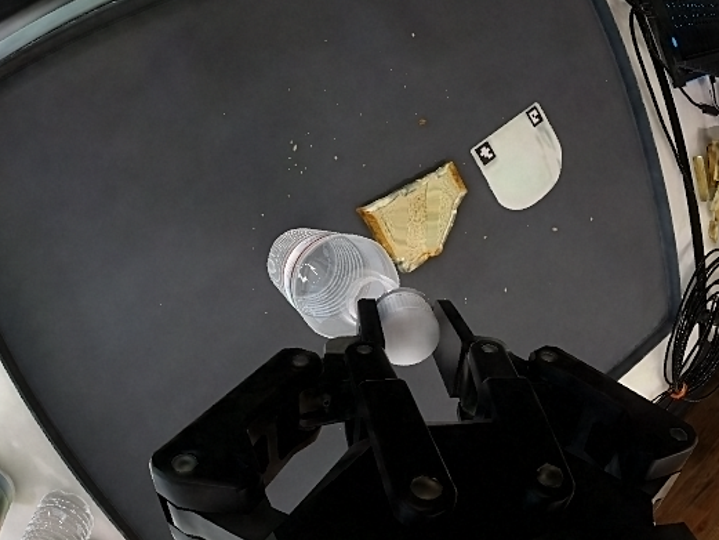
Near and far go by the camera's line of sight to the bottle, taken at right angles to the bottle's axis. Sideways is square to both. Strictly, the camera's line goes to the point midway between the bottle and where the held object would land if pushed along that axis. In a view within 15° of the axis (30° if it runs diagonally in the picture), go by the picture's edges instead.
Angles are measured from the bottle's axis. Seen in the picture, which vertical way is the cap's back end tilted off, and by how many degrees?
Down, 18°
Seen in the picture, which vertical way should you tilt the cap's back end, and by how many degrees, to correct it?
Up, 18°
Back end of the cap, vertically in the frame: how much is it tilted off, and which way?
18°, down
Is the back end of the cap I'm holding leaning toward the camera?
Yes.
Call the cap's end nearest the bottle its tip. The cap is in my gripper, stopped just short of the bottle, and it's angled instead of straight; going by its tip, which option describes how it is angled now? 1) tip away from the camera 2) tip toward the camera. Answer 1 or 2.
1
